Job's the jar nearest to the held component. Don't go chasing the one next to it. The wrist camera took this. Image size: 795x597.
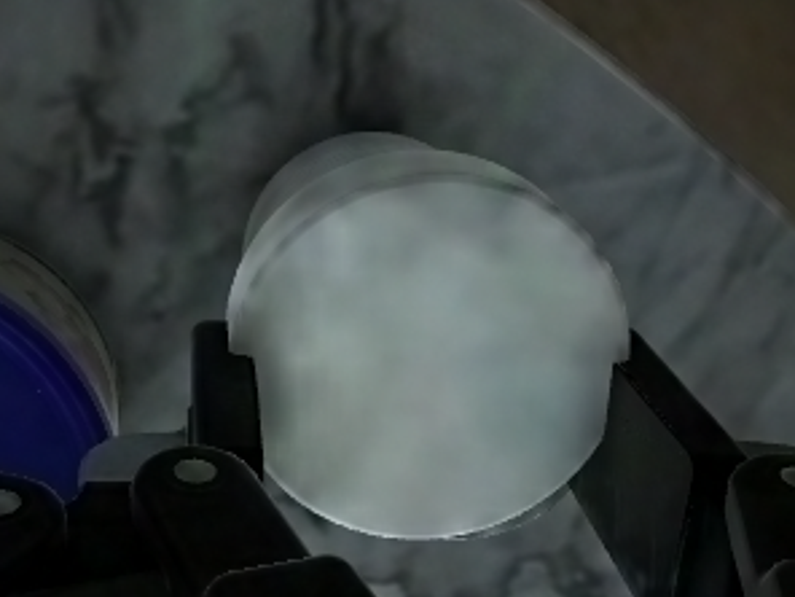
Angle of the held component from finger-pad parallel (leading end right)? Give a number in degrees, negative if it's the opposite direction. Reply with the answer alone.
1
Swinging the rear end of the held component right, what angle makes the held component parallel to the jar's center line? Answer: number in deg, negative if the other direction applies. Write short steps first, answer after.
Leading end at (410, 328)
10 mm back along its center line: (424, 355)
If it were straight, that would be at (424, 350)
The difference has a component of 0.5 px right
At about 8.31 px/mm, that's 0.5 / 8.31 = 0.1 mm
Its rear end leans asin(0.1 / 10) = 1° that way, so its leading end points left
Final answer: -1
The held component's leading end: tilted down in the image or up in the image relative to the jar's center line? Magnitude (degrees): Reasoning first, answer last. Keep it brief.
Leading end at (410, 328)
10 mm back along its center line: (424, 355)
If it were straight, that would be at (424, 350)
The difference has a component of 5.4 px down in the image
At about 7.96 px/mm, that's 5.4 / 7.96 = 0.7 mm
Its rear end leans asin(0.7 / 10) = 4° that way, so its leading end points up in the image
Final answer: up, 4°
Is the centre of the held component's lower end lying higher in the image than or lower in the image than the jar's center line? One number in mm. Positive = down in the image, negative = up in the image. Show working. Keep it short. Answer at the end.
Leading end at (410, 328), jar at (462, 401)
Gap along the axis ≈ 6.6 mm
Pushed straight on, it lands at (401, 315)
Its miss has a component of 85.9 px up in the image
Scale that way ≈ 7.14 px/mm
Offset = 85.9 / 7.14 = 12.0 mm
Final answer: -12.0
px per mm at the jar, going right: 7.4
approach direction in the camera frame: [0.03, -0.25, 0.97]
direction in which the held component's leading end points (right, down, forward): [0.02, -0.32, 0.95]
